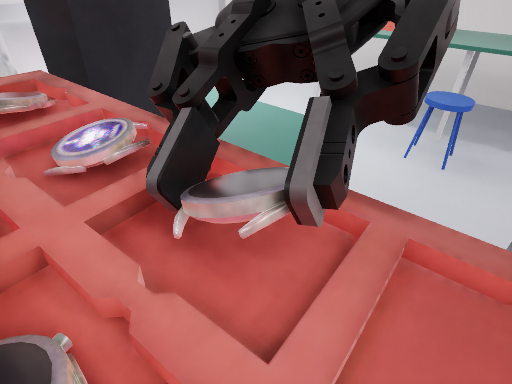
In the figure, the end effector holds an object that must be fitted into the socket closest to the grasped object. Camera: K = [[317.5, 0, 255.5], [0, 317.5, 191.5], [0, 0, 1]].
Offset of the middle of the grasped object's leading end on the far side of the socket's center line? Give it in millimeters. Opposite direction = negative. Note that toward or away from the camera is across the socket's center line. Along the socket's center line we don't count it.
-6
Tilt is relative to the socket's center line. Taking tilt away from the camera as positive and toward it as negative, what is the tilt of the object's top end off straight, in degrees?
+22°
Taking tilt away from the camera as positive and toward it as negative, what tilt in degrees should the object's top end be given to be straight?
-22°
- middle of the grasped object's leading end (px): [248, 208]
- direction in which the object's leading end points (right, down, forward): [0.17, 0.95, 0.24]
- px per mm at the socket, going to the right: 2.5
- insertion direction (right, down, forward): [-0.02, 0.81, 0.58]
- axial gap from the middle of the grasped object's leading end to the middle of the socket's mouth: 12 mm
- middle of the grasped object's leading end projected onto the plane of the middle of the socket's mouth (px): [248, 232]
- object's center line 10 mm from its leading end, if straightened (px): [248, 185]
